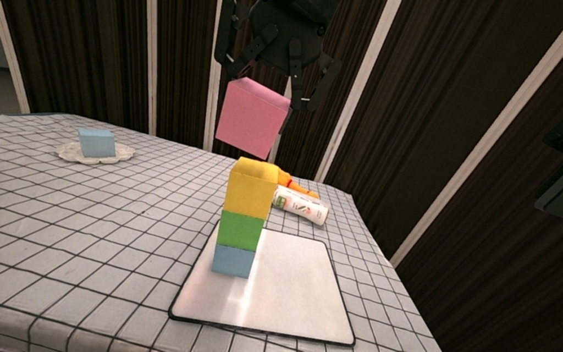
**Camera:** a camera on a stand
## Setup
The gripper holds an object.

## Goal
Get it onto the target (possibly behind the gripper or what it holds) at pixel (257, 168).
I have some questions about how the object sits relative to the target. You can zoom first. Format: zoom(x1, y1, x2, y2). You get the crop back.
zoom(160, 60, 300, 200)
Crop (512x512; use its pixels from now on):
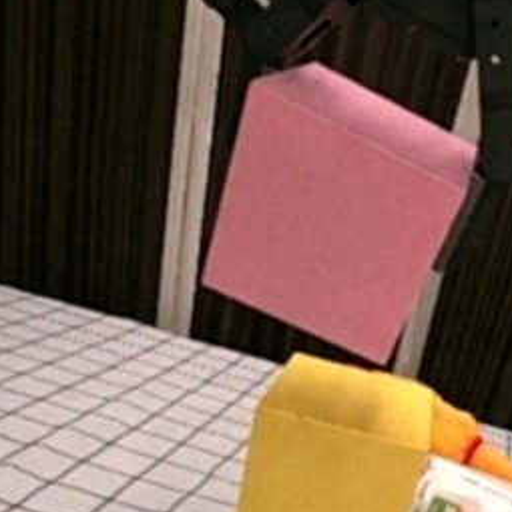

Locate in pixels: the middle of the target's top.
[355, 395]

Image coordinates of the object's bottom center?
[320, 289]

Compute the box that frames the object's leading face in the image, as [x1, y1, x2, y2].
[200, 224, 410, 366]

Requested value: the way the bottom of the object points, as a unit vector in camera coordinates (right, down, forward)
[-0.42, 0.72, 0.55]

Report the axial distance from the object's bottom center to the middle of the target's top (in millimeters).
44 mm

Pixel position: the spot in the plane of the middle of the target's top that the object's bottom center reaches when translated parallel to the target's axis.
[299, 386]

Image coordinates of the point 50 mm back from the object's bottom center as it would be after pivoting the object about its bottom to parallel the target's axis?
[347, 160]

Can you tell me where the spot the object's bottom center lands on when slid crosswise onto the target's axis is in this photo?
[378, 302]

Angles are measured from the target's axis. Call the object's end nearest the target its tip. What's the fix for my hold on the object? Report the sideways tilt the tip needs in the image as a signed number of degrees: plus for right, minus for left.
8°

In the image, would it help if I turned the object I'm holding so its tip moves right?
Yes

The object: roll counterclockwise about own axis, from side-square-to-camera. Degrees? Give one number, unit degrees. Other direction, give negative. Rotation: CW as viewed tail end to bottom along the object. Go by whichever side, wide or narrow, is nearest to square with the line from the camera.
-6

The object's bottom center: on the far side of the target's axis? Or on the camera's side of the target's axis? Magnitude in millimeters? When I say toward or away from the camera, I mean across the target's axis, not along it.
Hard to tell from this view: somewhere between 8 mm to the camera's side and 3 mm to the far side. I'd look again from closer, or from another side.

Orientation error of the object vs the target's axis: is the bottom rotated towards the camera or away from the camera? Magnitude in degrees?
Away, 13 degrees

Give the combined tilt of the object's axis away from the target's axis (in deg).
15 degrees
